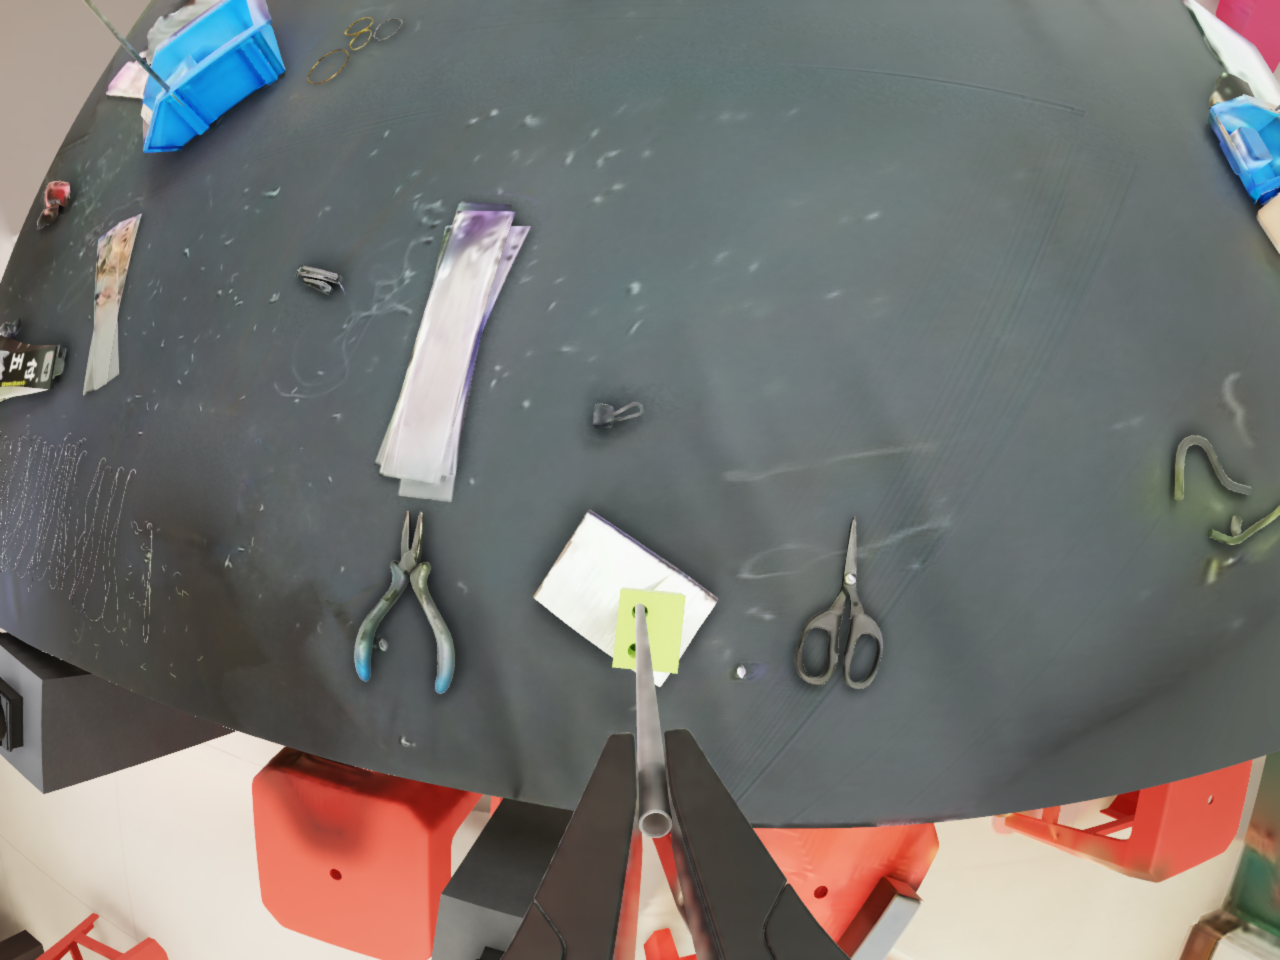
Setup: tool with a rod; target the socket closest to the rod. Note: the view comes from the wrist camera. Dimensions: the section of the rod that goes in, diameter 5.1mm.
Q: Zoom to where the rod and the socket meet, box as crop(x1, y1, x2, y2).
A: crop(580, 550, 680, 650)
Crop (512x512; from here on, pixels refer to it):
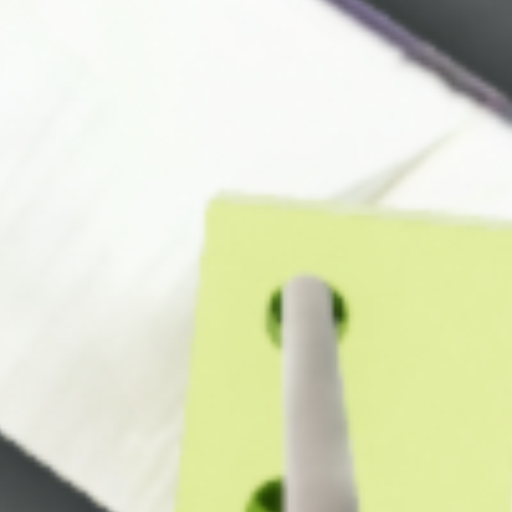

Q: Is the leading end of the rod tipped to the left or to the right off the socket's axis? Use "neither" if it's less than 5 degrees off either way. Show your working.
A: Leading end at x=306, y=297
50 mm back along its center line: x=311, y=379
If it were straight, that would be at x=301, y=333
The difference has a component of 10.7 px to the right
At about 11.75 px/mm, that's 10.7 / 11.75 = 0.9 mm
Its rear end leans asin(0.9 / 50) = 1° that way, so its leading end points to the left
Final answer: neither

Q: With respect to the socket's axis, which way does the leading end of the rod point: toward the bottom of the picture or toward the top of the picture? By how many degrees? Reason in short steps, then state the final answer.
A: Leading end at x=306, y=297
50 mm back along its center line: x=311, y=379
If it were straight, that would be at x=301, y=333
The difference has a component of 45.7 px toward the bottom of the picture
At about 11.61 px/mm, that's 45.7 / 11.61 = 3.9 mm
Its rear end leans asin(3.9 / 50) = 4° that way, so its leading end points toward the top of the picture
Final answer: Up, 4 degrees

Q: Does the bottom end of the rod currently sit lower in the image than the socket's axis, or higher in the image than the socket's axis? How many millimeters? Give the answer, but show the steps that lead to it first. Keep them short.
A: Leading end at x=306, y=297, socket at x=306, y=318
Gap along the axis ≈ 26.2 mm
Pushed straight in, it lands at x=308, y=283
Its miss has a component of 35.7 px toward the top of the picture
Scale that way ≈ 9.05 px/mm
Offset = 35.7 / 9.05 = 3.9 mm
Final answer: Higher, 3.9 mm
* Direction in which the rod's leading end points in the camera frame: [-0.01, 0.07, 1.00]
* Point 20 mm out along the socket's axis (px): x=304, y=331
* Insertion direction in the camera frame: [0.01, 0.15, 0.99]
